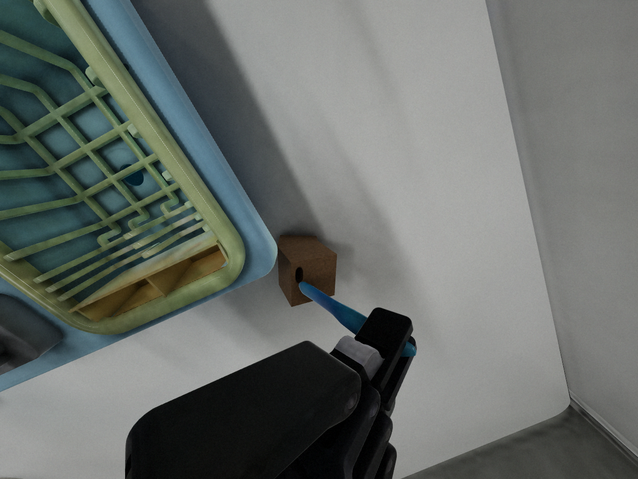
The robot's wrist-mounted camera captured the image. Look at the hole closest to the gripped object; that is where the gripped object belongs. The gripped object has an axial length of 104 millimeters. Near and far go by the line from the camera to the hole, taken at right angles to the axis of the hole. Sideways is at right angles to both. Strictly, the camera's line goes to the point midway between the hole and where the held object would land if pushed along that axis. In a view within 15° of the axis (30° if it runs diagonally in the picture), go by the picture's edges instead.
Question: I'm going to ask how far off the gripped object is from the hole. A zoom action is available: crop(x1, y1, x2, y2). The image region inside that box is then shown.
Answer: crop(260, 240, 360, 340)
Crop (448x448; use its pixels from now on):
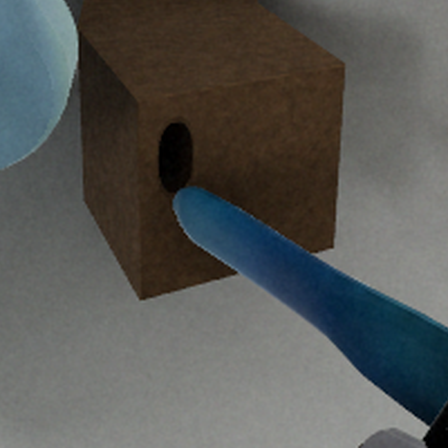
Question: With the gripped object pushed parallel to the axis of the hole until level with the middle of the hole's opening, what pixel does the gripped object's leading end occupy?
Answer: (164, 185)
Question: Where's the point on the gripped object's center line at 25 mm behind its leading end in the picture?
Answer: (253, 251)
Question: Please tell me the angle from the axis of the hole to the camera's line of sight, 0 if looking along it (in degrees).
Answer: 35
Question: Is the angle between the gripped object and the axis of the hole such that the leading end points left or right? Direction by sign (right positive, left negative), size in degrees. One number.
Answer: -13
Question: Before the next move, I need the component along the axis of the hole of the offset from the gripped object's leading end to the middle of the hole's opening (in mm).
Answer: 7.0
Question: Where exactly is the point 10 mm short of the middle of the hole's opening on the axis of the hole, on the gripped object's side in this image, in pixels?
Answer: (194, 181)
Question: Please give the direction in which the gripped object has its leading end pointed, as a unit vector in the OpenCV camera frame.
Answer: [-0.61, -0.17, 0.78]
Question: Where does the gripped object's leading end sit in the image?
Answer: (177, 202)
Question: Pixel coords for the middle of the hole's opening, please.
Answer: (175, 157)
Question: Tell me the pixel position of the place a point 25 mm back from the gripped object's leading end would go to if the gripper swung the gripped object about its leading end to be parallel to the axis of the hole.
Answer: (228, 273)
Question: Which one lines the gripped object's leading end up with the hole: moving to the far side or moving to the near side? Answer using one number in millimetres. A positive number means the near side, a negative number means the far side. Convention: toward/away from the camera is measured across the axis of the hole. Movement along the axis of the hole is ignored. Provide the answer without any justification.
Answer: 3.7
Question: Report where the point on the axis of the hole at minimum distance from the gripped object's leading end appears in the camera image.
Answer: (188, 174)
